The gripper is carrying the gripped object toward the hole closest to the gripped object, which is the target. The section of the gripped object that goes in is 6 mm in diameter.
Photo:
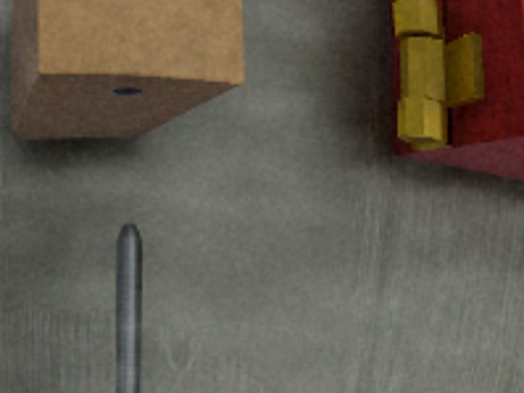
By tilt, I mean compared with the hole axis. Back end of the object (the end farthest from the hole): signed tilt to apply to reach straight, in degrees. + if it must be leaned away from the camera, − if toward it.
11°
